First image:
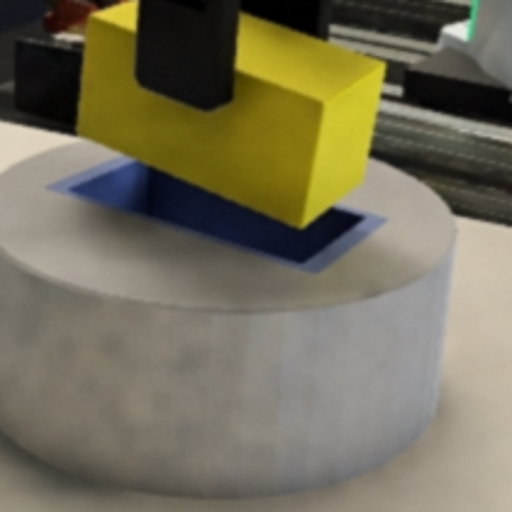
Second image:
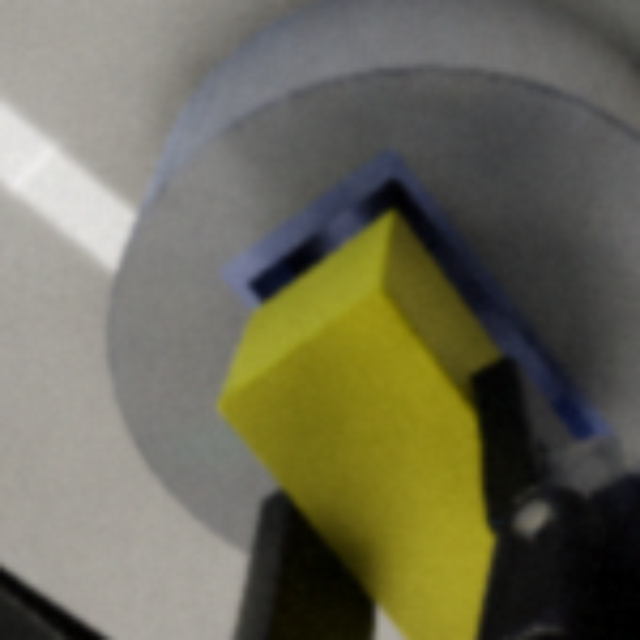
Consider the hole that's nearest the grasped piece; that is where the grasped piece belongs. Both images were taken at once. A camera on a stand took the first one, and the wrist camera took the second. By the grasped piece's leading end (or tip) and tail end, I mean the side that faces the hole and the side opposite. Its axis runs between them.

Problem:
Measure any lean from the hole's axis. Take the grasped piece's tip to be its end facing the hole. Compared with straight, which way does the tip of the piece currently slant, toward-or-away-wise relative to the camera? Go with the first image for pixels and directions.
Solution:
Away from the camera
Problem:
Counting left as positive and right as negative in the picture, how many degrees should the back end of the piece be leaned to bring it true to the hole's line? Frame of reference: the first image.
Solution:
3.6°
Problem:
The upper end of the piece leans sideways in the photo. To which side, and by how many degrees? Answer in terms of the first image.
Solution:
Right, 3.6°
